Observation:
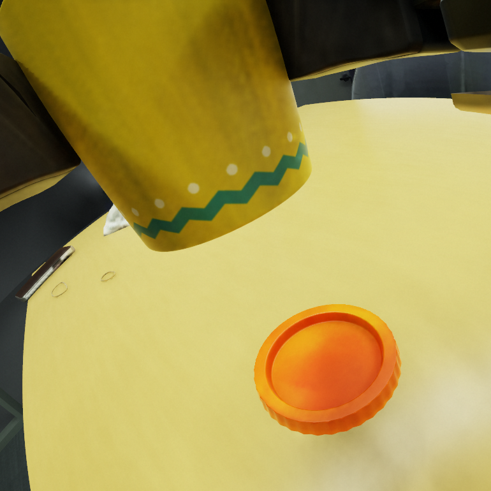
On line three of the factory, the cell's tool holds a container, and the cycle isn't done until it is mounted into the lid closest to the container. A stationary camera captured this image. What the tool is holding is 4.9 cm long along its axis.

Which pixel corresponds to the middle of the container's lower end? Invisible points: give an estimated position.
(225,197)
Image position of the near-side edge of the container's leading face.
(234,232)
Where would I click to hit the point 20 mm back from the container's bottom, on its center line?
(179,103)
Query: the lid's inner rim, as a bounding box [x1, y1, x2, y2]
[265, 312, 382, 408]
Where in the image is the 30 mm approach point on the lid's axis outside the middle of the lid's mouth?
(295,285)
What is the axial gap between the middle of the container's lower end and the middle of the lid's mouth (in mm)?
61.5
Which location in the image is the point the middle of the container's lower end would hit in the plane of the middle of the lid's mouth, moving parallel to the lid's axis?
(310,380)
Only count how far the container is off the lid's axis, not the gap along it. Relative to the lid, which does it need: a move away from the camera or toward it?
away
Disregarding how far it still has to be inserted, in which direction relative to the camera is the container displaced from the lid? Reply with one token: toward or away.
toward
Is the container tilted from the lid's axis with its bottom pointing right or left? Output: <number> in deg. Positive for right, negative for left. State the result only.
1.3
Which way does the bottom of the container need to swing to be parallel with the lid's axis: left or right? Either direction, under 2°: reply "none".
none
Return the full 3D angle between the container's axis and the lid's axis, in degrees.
1.3
